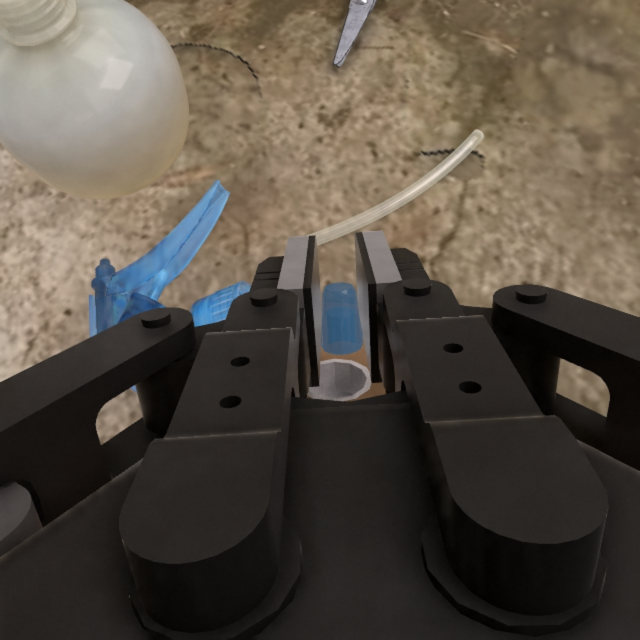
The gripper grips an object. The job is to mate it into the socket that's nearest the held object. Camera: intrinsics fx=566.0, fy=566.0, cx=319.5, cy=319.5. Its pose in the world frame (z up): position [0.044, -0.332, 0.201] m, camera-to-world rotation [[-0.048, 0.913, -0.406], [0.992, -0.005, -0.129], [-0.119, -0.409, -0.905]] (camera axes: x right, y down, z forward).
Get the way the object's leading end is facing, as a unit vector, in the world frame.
[0.70, 0.01, -0.72]
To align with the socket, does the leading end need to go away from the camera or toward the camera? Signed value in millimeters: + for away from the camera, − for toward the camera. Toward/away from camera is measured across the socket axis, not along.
-1.9
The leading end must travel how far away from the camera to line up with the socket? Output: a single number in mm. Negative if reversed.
-1.9
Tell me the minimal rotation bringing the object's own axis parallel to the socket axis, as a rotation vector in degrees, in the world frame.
[-1, 8, -1]
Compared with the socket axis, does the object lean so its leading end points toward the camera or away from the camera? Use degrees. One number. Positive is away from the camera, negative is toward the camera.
-7.7
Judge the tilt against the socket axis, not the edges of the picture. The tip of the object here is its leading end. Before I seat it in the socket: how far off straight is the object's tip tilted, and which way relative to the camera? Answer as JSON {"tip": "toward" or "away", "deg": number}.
{"tip": "toward", "deg": 7.7}
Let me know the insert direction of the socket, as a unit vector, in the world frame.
[0.60, -0.01, -0.80]
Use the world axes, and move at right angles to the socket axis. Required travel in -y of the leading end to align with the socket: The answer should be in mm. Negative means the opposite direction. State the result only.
+2.1
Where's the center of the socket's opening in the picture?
(335, 379)
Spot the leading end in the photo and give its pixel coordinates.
(342, 346)
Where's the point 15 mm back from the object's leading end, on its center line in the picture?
(339, 293)
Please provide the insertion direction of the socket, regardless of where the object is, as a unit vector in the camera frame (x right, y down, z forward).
[0.05, 0.87, 0.49]
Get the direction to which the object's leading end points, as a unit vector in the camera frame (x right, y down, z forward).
[0.07, 0.93, 0.36]
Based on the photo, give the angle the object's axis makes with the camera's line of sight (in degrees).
65.8 degrees
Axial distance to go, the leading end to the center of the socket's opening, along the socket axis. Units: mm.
9.3 mm
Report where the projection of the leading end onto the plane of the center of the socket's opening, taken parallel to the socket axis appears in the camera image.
(343, 375)
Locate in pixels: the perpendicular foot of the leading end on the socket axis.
(333, 350)
